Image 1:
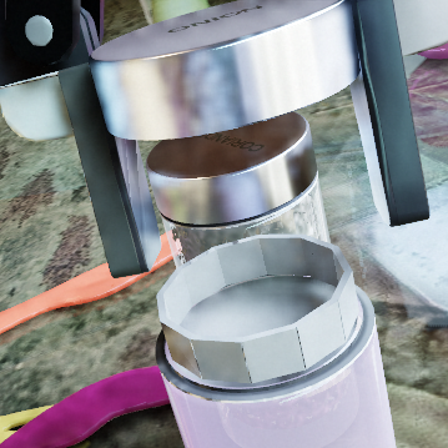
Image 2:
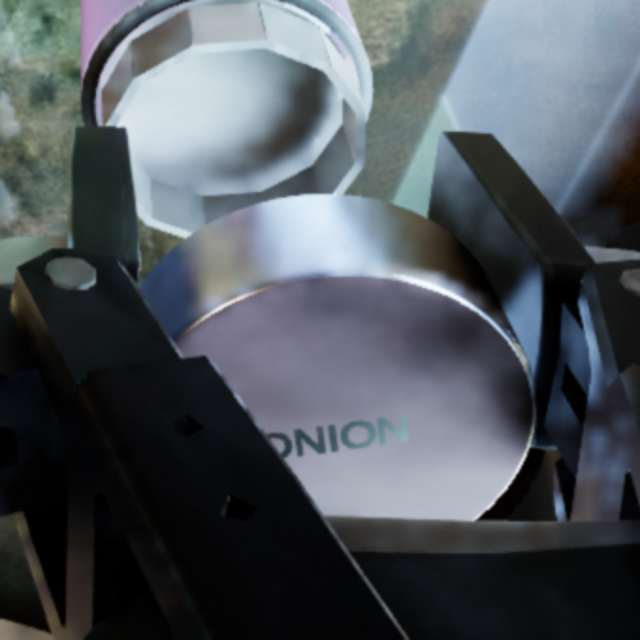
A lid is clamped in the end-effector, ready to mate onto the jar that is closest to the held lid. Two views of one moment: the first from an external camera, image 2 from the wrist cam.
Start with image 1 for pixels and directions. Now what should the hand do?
Swing the lid's back end 6° toward the camera, pivoting on its leading end. Move the lid 4.3 mm left and 0.9 mm toward the camera. Then slide it straight on.
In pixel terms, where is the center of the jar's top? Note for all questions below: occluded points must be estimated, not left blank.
(250,283)
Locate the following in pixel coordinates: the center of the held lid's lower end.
(230,96)
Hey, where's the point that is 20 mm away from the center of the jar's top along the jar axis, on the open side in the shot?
(227,189)
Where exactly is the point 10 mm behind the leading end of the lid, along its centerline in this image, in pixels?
(218,37)
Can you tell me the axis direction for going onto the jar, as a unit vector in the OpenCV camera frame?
[0.26, 0.84, 0.47]
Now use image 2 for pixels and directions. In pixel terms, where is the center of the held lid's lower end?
(308,348)
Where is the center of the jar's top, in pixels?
(234,148)
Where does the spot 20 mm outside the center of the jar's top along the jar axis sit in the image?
(252,251)
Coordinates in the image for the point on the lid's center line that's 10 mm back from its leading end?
(326,416)
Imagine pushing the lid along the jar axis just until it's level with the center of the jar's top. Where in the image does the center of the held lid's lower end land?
(265,141)
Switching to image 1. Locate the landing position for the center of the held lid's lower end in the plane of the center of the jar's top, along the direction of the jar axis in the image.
(272,275)
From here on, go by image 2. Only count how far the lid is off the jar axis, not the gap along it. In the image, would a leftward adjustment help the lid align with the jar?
Yes
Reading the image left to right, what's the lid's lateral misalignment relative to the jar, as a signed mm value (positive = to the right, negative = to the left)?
+4.4 mm
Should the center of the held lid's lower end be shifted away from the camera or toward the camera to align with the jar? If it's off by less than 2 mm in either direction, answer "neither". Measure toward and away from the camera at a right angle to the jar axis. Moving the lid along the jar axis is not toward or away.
neither
